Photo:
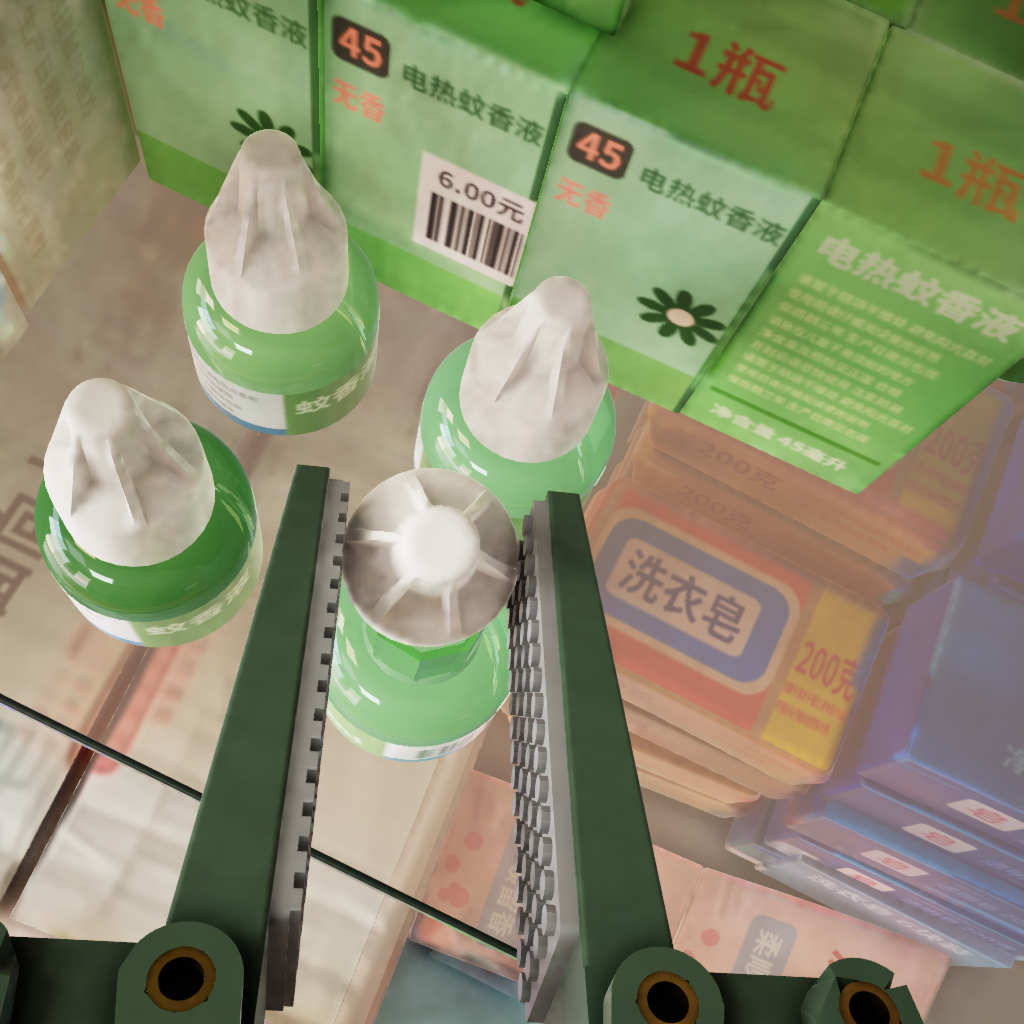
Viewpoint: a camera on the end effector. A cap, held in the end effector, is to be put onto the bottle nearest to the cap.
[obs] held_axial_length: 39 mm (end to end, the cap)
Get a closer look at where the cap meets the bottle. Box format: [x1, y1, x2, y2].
[240, 340, 620, 720]
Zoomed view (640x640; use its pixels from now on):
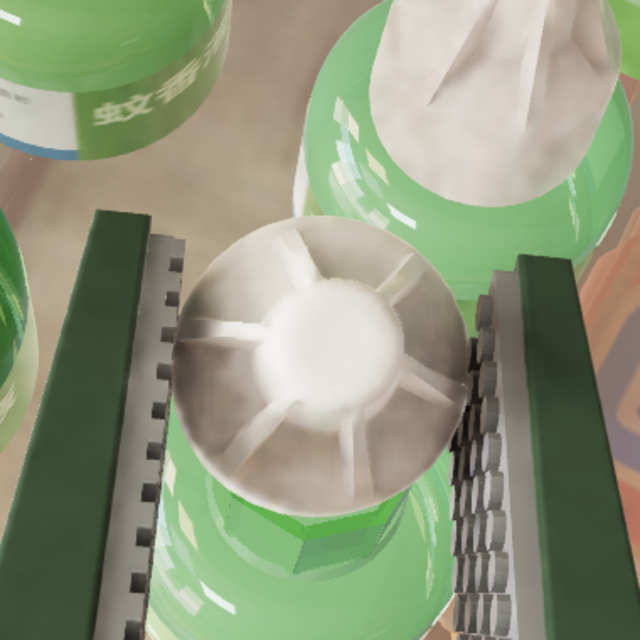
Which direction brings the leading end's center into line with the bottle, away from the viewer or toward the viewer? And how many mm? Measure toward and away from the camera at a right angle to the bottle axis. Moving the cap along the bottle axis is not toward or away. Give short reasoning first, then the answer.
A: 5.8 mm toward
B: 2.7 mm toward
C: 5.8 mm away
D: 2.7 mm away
Leading end at [314, 374], bottle at [321, 435]
Gap along the axis ≈ 10.3 mm
Pushed straight on, it lands at [306, 404]
Its miss has a component of 25.7 px away from the viewer
Scale that way ≈ 9.64 px/mm
Offset = 25.7 / 9.64 = 2.7 mm
=> B
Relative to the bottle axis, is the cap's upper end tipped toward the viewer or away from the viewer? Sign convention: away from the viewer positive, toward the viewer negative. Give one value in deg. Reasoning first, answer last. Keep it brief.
If it were straight, the cap would be seen about 18° from end-on
It's seen about 4° from end-on
Its upper end leans 18 - 4 = 14° toward the viewer, so its leading end points away from the viewer
=> -14
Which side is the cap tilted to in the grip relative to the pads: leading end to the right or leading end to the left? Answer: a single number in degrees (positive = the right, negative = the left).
1
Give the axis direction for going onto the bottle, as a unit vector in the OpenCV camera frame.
[-0.14, 0.34, 0.93]
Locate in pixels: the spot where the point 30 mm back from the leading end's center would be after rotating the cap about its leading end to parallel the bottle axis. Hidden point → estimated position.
[342, 263]
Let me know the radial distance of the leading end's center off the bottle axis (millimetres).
3.5 mm
